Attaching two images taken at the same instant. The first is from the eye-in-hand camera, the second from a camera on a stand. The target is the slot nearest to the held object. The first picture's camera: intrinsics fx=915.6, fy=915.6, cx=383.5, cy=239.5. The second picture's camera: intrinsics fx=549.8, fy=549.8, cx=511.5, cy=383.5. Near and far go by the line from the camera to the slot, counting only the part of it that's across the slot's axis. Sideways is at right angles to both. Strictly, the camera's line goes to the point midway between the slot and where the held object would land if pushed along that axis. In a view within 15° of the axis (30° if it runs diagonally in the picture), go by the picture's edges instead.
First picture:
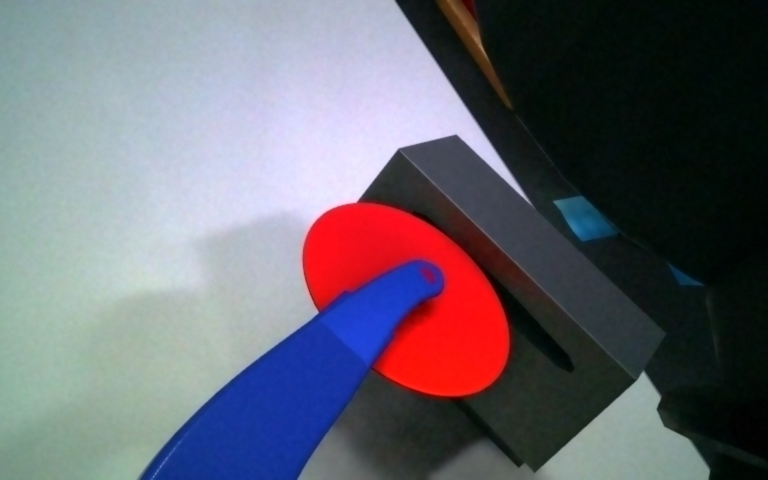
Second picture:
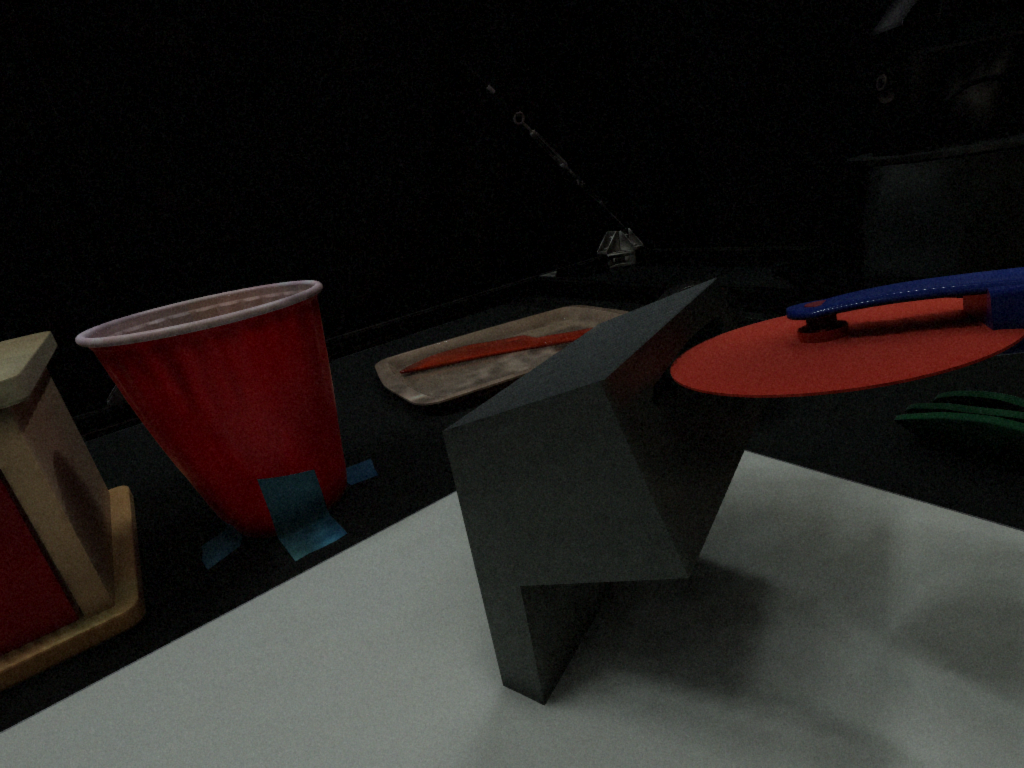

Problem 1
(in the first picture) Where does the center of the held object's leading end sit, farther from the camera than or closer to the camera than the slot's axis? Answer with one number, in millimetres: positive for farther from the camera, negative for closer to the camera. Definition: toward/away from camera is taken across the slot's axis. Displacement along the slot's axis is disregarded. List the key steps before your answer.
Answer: The first picture: leading end at (448, 237), slot at (490, 290)
The second picture: leading end at (670, 368), slot at (693, 354)
Let g be the gap along the axis, d the offset away from the first picture's camera, and s the offset downward in the first picture
s ≈ -18.6 mm
In the first picture it looks 1.3 mm out along the axis: 0.42 g + 0.91 d + 0.08 s = 1.3
In the second picture it looks -5.5 mm out along the axis: 0.94 g - 0.02 d + 0.34 s = -5.5
Solving: g = 0.9 mm, d = 2.6 mm
Final answer: 2.6
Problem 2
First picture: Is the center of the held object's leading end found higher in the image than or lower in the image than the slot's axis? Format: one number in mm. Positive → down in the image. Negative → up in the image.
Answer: -18.6
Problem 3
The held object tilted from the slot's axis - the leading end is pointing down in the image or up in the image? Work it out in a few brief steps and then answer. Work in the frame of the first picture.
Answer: Leading end at (448, 237)
50 mm back along its center line: (380, 337)
If it were straight, that would be at (365, 278)
The difference has a component of 57.8 px down in the image
At about 4.24 px/mm, that's 57.8 / 4.24 = 13.6 mm
Its tail end leans asin(13.6 / 50) = 16° that way, so its leading end points up in the image
Final answer: Up
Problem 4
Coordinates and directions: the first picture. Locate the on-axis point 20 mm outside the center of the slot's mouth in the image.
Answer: (464, 308)
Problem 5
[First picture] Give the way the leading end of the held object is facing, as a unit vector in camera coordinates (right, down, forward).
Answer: [0.38, -0.47, 0.80]
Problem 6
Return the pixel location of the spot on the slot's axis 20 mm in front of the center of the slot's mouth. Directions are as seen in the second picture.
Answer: (775, 328)
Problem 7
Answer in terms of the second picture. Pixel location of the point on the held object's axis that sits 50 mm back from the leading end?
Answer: (942, 322)
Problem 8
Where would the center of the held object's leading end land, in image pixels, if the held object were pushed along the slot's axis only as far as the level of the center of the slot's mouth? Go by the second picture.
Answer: (666, 369)
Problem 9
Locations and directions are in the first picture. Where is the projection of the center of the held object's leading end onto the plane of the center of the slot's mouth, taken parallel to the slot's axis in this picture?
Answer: (449, 237)
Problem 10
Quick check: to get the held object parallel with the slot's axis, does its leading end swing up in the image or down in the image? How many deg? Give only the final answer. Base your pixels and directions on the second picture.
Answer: Down, 8°
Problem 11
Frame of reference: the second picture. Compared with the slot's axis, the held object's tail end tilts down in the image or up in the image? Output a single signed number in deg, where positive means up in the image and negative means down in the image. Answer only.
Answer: -8
